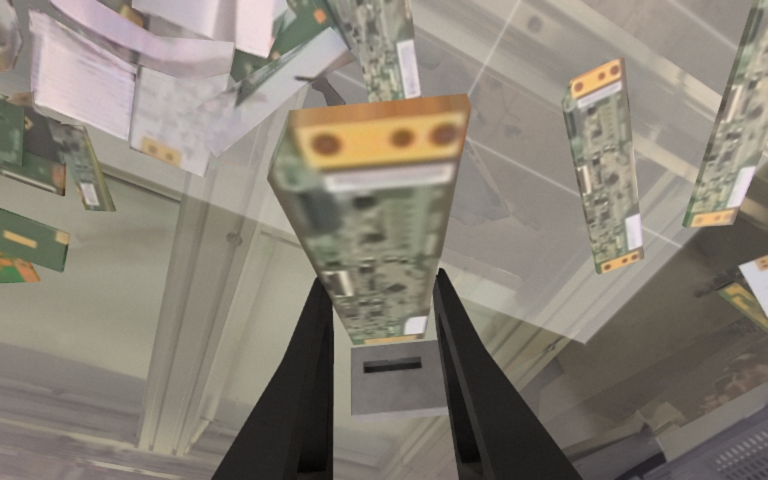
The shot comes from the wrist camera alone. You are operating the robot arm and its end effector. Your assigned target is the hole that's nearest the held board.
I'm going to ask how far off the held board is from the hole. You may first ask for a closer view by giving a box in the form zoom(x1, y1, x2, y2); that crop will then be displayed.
zoom(240, 90, 580, 430)
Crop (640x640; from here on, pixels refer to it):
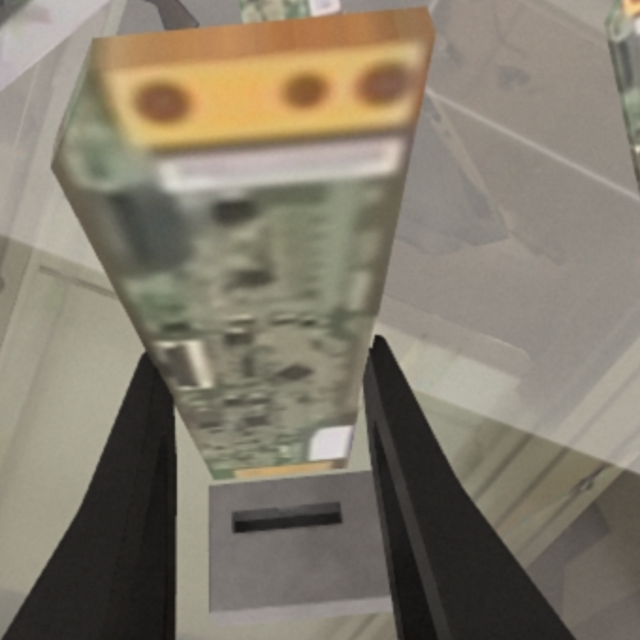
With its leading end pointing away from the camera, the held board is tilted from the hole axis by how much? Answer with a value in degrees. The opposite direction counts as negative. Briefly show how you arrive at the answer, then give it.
Leading end at (280, 468)
50 mm back along its center line: (272, 418)
If it were straight, that would be at (268, 392)
The difference has a component of 25.4 px towards the camera
At about 3.72 px/mm, that's 25.4 / 3.72 = 6.8 mm
Its rear end leans asin(6.8 / 50) = 8° that way, so its leading end points away from the camera
=> 8
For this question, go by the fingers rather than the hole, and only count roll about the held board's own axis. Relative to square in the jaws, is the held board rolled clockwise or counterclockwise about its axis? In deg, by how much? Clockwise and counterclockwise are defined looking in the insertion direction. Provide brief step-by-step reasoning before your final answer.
Across its leading end, its midline runs from (213, 474) to (346, 462)
Square in the fingers, that would run from (213, 473) to (346, 463)
So it's rolled about 1° counterclockwise
=> counterclockwise, 1°
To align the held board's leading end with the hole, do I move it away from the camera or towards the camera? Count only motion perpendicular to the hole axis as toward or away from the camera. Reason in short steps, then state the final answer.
Leading end at (280, 468), hole at (286, 517)
Gap along the axis ≈ 82.1 mm
Pushed straight in, it lands at (291, 543)
Its miss has a component of 26.6 px towards the camera
Scale that way ≈ 2.46 px/mm
Offset = 26.6 / 2.46 = 10.8 mm
=> away
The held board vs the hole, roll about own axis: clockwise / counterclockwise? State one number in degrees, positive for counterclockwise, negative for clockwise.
0
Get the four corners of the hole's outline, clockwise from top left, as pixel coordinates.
(231, 511), (340, 501), (343, 523), (232, 533)
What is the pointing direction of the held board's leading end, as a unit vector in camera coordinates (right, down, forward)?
[0.05, 0.50, 0.86]
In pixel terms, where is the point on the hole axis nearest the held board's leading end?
(274, 436)
